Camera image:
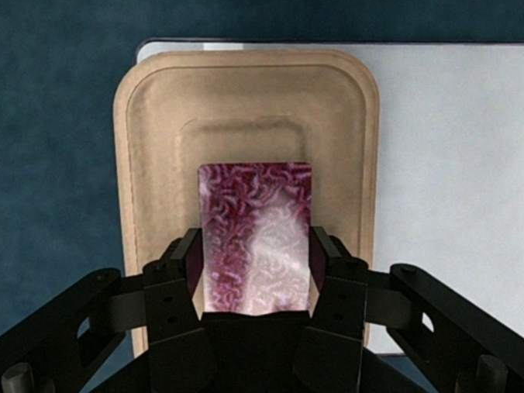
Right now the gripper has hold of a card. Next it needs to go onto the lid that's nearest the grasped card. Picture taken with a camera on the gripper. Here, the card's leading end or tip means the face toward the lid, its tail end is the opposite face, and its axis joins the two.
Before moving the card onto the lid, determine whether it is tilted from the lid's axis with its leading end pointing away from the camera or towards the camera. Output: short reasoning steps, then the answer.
Leading end at (258, 244)
10 mm back along its center line: (259, 253)
If it were straight, that would be at (259, 252)
The difference has a component of 0.7 px away from the camera
At about 1.91 px/mm, that's 0.7 / 1.91 = 0.4 mm
Its tail end leans asin(0.4 / 10) = 2° that way, so its leading end points towards the camera
So: towards

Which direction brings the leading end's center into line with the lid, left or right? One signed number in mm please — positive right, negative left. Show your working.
Leading end at (258, 244), lid at (247, 240)
Gap along the axis ≈ 3.8 mm
Pushed straight on, it lands at (258, 241)
Its miss has a component of 11.4 px right
Scale that way ≈ 1.84 px/mm
Offset = 11.4 / 1.84 = 6.2 mm
So: -6.2

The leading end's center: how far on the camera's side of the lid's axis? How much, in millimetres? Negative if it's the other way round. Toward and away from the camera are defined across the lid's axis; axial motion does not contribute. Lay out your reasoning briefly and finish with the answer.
Leading end at (258, 244), lid at (247, 240)
Gap along the axis ≈ 3.8 mm
Pushed straight on, it lands at (258, 241)
Its miss has a component of 1.5 px away from the camera
Scale that way ≈ 1.76 px/mm
Offset = 1.5 / 1.76 = 0.9 mm
So: -0.9
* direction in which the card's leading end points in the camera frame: [-0.01, -0.18, 0.98]
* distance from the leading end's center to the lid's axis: 6.2 mm
